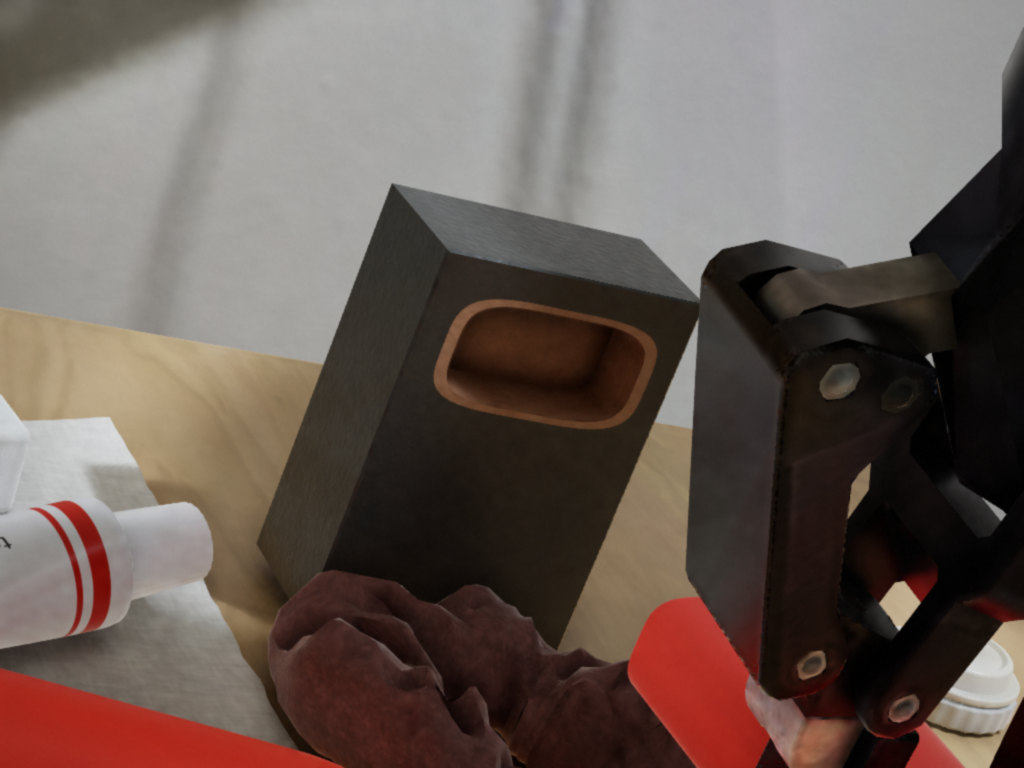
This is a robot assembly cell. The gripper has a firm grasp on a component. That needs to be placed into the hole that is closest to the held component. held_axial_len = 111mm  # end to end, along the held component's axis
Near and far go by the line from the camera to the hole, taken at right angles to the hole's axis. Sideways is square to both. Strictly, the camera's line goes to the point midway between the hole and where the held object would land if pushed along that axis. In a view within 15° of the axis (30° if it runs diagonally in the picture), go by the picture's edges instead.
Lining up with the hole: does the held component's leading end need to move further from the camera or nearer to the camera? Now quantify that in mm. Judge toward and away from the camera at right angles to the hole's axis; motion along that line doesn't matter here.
Further, 5.5 mm
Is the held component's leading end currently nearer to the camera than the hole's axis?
Yes
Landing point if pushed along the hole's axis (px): (505, 371)
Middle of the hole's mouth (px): (547, 365)
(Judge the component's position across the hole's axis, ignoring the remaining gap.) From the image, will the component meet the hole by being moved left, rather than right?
No
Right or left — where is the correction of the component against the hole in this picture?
Right
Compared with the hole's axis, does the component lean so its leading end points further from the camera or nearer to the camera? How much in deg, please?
Nearer, 1°
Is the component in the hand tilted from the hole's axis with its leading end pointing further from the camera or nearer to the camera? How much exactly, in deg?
Nearer, 1°
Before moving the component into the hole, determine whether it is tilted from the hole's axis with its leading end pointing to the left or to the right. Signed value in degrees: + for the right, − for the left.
-1
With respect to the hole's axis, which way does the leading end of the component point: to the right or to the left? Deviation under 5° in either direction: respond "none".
none
